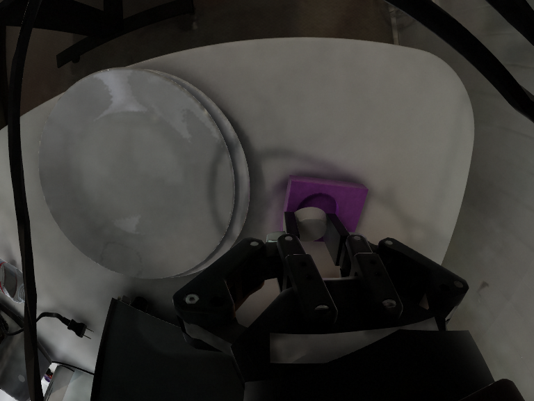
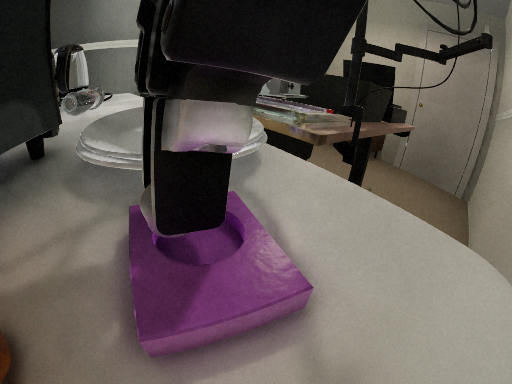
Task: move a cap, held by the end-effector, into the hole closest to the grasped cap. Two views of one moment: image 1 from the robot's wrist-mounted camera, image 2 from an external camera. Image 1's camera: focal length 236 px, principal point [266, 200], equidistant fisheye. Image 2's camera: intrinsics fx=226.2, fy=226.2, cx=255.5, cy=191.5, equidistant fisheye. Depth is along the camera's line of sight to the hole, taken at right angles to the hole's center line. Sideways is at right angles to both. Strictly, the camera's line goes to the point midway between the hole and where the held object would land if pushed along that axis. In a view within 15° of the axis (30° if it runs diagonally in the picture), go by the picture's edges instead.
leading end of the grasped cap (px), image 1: [307, 220]
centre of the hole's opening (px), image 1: [317, 213]
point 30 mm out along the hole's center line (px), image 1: [328, 235]
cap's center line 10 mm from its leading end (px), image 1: [309, 230]
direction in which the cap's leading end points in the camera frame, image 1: [-0.04, -0.69, 0.73]
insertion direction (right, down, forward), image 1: [-0.06, -0.43, 0.90]
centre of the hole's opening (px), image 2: [198, 230]
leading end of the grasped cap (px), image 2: [182, 209]
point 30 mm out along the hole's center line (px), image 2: [196, 150]
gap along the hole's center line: 4.7 mm
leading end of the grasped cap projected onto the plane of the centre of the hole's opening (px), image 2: [183, 219]
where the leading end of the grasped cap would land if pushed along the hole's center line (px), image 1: [306, 217]
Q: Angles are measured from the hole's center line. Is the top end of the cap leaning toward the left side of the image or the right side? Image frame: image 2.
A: Left side
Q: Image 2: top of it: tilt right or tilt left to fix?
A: right
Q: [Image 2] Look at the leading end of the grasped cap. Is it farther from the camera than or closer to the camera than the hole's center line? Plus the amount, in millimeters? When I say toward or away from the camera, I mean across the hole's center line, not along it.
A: farther, 7.4 mm
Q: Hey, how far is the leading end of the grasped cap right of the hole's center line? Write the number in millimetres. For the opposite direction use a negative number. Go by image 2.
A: -5.4
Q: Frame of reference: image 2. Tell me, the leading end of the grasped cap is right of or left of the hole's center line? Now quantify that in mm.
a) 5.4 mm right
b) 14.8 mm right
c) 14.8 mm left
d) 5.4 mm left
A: d
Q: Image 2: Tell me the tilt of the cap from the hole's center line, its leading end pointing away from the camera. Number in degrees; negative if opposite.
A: 5
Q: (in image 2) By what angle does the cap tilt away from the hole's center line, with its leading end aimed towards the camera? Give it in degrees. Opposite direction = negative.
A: -5
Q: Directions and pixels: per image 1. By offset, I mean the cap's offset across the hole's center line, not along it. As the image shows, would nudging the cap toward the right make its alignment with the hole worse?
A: No
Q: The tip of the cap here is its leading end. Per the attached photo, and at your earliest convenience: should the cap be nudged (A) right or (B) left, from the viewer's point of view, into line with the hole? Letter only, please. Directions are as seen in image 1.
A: A
